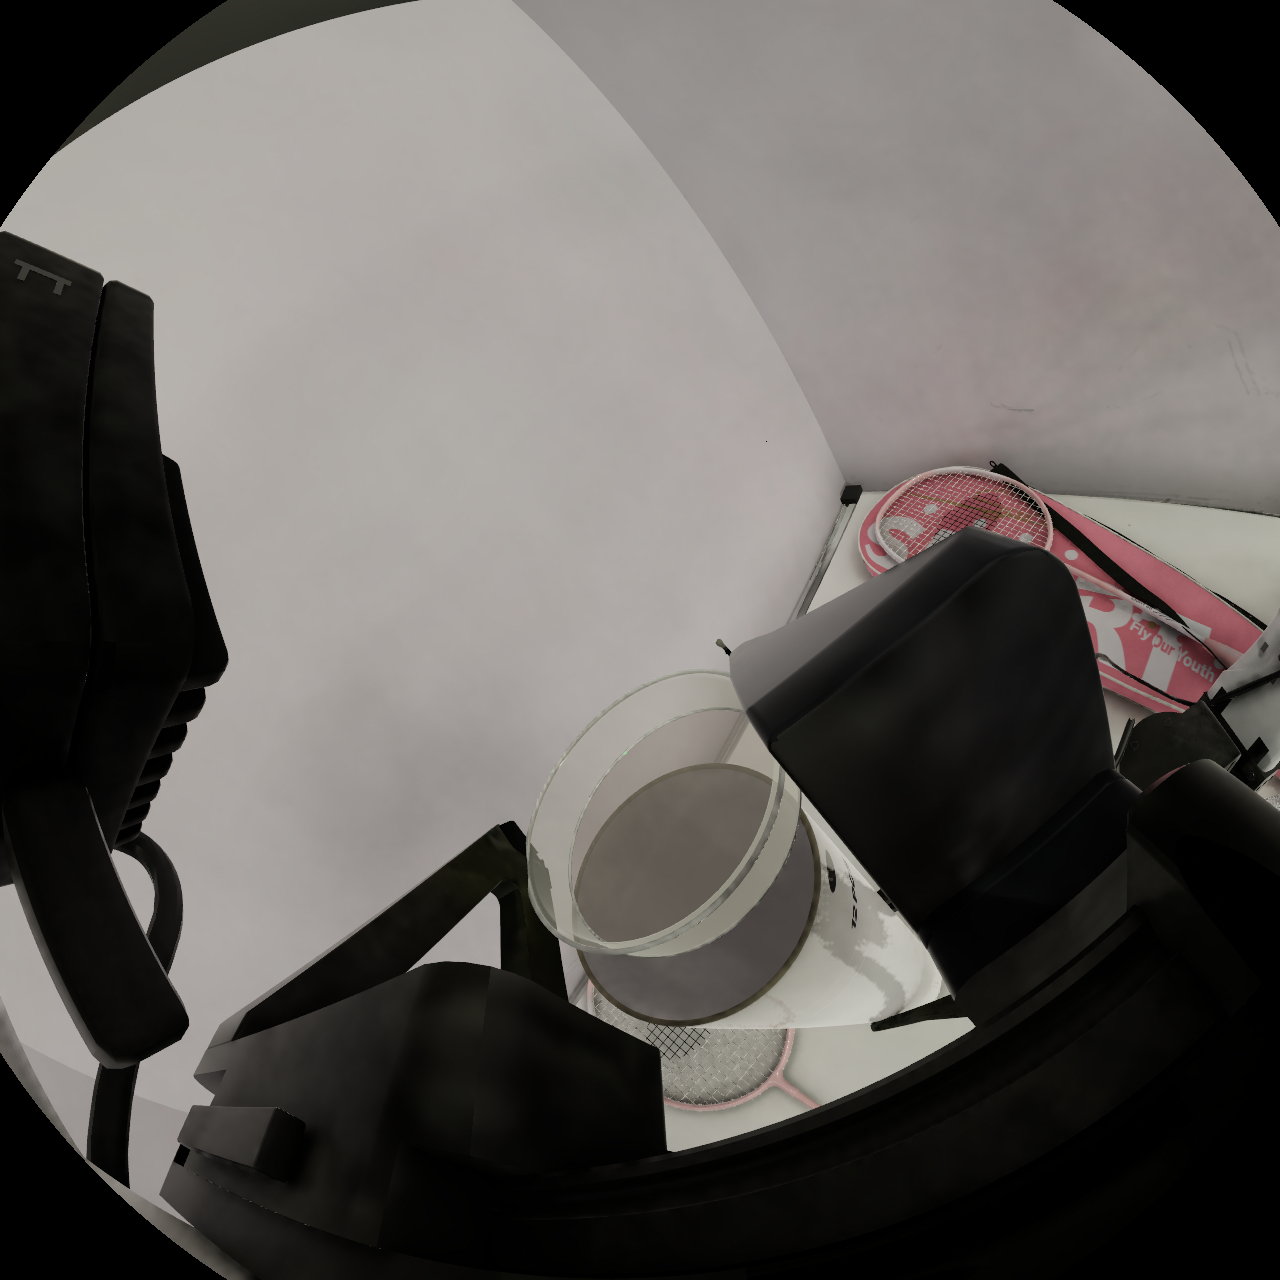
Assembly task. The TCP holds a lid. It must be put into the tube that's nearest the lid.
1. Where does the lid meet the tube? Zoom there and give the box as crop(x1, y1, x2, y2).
crop(240, 460, 910, 1130)
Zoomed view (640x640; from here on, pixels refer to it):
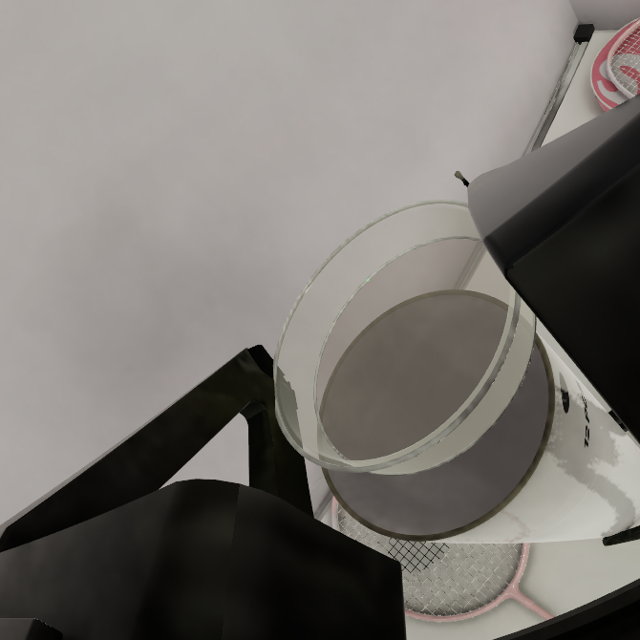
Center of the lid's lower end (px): x=413, y=347
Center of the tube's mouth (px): x=421, y=408
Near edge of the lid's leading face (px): x=515, y=398
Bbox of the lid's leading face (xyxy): [315, 237, 536, 475]
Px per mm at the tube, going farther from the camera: 3.4
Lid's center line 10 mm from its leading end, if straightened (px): x=389, y=331
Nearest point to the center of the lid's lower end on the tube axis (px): x=397, y=396
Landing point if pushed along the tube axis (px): x=435, y=362
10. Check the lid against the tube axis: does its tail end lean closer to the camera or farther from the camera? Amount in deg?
Farther, 6°
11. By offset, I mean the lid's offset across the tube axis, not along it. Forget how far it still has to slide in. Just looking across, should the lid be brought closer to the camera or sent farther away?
closer
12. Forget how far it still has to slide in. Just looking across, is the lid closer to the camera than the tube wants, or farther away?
farther away
